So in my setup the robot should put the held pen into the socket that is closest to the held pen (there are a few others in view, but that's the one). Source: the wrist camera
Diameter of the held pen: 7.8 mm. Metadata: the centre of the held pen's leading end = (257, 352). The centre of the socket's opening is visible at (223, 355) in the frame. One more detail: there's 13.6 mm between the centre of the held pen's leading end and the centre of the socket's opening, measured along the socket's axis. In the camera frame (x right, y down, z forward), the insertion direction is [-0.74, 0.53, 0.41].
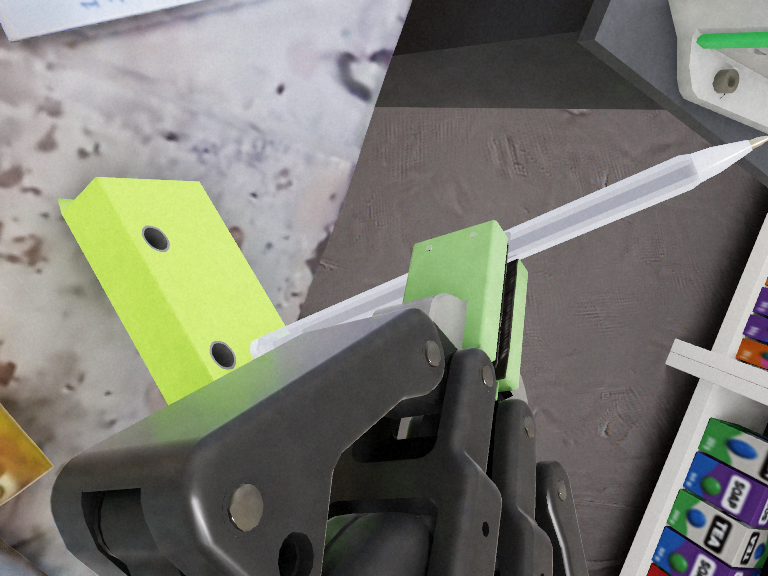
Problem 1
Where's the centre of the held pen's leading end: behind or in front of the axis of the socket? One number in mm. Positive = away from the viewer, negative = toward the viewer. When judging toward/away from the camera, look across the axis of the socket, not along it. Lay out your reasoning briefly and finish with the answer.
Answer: Leading end at (257, 352), socket at (223, 355)
Gap along the axis ≈ 13.6 mm
Pushed straight in, it lands at (228, 374)
Its miss has a component of 7.9 px toward the viewer
Scale that way ≈ 2.14 px/mm
Offset = 7.9 / 2.14 = 3.7 mm
Final answer: -3.7
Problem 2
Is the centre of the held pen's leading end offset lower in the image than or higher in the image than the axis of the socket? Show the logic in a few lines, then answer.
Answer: Leading end at (257, 352), socket at (223, 355)
Gap along the axis ≈ 13.6 mm
Pushed straight in, it lands at (228, 374)
Its miss has a component of 18.5 px toward the bottom of the picture
Scale that way ≈ 3.26 px/mm
Offset = 18.5 / 3.26 = 5.7 mm
Final answer: lower
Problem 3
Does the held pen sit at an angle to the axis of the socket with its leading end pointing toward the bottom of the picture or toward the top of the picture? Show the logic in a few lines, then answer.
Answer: Leading end at (257, 352)
50 mm back along its center line: (400, 292)
If it were straight, that would be at (382, 260)
The difference has a component of 35.8 px toward the bottom of the picture
At about 3.78 px/mm, that's 35.8 / 3.78 = 9.5 mm
Its tail end leans asin(9.5 / 50) = 11° that way, so its leading end points toward the top of the picture
Final answer: up
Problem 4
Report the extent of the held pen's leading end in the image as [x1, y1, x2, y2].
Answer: [248, 340, 266, 365]
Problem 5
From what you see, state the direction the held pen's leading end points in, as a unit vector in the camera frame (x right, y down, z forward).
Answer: [-0.84, 0.36, 0.42]
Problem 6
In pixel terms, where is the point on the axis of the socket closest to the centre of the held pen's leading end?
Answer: (252, 333)
